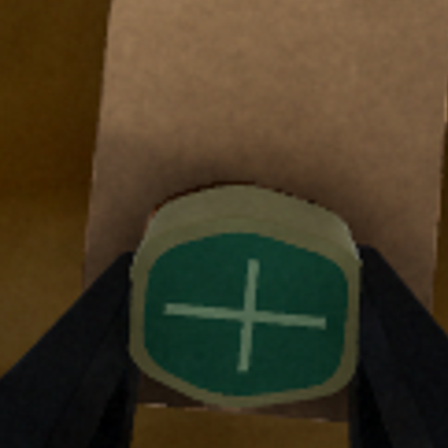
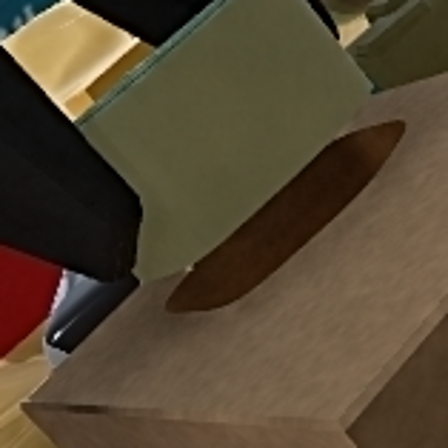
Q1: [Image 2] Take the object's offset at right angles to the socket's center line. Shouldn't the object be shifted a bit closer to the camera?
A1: No
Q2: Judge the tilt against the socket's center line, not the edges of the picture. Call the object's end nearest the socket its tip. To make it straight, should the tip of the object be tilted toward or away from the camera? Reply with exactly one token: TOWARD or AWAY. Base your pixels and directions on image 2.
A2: AWAY
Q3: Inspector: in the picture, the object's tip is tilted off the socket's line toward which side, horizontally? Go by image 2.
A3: Right
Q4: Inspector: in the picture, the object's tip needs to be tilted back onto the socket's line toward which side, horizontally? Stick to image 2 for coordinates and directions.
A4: Left
